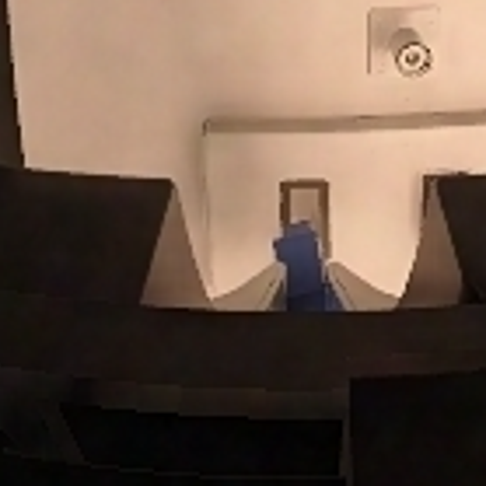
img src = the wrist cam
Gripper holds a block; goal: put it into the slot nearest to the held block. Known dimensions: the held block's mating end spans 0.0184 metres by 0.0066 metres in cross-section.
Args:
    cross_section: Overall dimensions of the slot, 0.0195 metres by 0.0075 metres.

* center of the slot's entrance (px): (305, 221)
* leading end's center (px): (305, 256)
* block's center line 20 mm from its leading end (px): (307, 298)
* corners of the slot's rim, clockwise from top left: (289, 188), (319, 188), (321, 253), (291, 254)
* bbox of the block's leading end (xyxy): [281, 218, 329, 292]
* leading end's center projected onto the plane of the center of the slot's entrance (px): (305, 216)

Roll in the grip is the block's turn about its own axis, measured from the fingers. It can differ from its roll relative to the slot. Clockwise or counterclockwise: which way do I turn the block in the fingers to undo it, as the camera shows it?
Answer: clockwise

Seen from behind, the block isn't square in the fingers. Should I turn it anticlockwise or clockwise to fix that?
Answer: clockwise

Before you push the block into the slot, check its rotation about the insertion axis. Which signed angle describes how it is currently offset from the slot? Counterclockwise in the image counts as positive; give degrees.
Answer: +13°

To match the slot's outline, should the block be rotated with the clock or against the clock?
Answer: with

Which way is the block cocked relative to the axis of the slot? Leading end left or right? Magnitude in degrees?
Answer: 0°

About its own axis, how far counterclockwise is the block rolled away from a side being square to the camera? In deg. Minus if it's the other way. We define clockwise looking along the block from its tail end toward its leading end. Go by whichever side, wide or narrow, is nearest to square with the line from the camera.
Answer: 13

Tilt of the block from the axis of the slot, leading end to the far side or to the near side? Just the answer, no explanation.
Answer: far side

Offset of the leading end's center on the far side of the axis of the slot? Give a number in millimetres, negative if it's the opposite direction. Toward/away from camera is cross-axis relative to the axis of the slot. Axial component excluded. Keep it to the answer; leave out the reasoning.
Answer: -1.7
